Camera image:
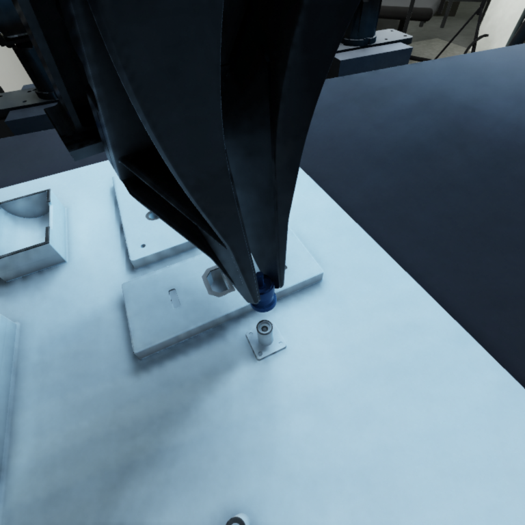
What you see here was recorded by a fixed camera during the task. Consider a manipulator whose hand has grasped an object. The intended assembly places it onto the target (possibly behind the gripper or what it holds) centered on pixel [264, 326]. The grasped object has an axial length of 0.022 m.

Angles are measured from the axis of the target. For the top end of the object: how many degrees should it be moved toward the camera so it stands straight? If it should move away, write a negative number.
+5°
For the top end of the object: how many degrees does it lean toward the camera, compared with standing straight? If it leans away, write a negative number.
-5°
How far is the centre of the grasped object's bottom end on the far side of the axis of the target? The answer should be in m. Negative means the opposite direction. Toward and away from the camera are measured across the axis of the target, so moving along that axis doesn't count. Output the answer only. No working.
0.0103
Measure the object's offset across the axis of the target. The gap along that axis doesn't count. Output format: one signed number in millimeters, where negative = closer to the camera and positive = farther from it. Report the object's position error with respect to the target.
10.3
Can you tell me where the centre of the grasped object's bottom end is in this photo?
(263, 301)
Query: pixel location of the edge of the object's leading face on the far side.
(262, 291)
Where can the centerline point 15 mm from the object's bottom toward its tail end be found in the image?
(260, 283)
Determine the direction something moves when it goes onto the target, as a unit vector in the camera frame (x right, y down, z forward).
[0.05, 0.63, 0.78]
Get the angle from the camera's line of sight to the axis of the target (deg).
26
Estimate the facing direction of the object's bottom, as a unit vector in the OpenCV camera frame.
[0.09, 0.69, 0.72]
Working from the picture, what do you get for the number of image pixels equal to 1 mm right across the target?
2.0
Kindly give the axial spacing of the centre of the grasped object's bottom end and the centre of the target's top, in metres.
0.0076
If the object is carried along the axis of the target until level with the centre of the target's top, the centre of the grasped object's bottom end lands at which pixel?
(264, 309)
